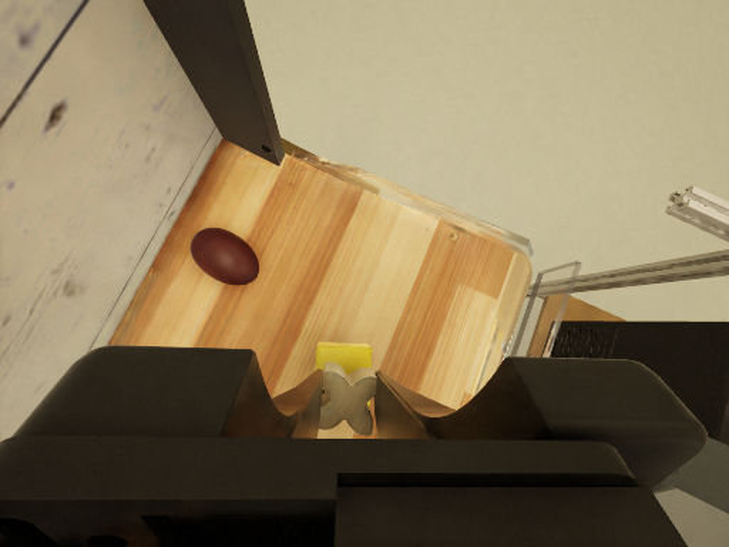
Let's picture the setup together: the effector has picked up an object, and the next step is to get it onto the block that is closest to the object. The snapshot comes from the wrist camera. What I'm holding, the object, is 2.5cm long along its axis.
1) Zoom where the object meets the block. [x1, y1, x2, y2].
[280, 320, 430, 470]
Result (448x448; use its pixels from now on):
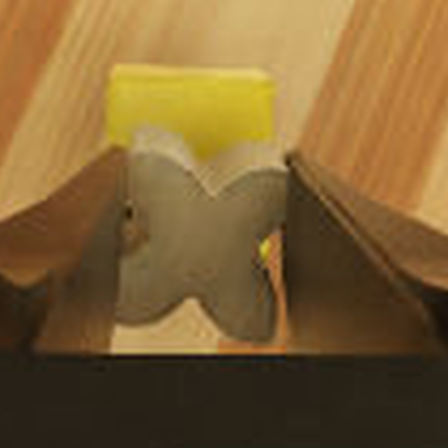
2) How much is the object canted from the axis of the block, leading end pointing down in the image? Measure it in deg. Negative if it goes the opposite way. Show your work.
Leading end at (195, 207)
20 mm back along its center line: (199, 237)
If it were straight, that would be at (201, 235)
The difference has a component of 2.6 px down in the image
At about 7.24 px/mm, that's 2.6 / 7.24 = 0.4 mm
Its back end leans asin(0.4 / 20) = 1° that way, so its leading end points up in the image
=> -1
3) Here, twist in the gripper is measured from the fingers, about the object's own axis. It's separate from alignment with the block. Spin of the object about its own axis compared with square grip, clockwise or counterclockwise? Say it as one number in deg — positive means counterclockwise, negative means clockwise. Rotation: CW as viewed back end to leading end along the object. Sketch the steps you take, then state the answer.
Across its leading end, its midline runs from (121, 196) to (268, 217)
Square in the fingers, that would run from (120, 205) to (269, 208)
So it's rolled about 7° clockwise
=> -7
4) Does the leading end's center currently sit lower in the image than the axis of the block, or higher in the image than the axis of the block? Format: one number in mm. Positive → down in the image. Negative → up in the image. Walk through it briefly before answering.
Leading end at (195, 207), block at (189, 166)
Gap along the axis ≈ 3.0 mm
Pushed straight on, it lands at (194, 203)
Its miss has a component of 36.5 px down in the image
Scale that way ≈ 6.21 px/mm
Offset = 36.5 / 6.21 = 5.9 mm
=> 5.9
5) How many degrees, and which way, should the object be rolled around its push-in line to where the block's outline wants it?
7° counterclockwise.
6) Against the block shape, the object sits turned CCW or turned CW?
CW
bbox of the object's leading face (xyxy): [108, 121, 279, 293]
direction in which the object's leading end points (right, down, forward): [-0.09, 0.12, 0.99]
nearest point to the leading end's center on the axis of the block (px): (189, 169)
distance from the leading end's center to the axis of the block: 6.0 mm
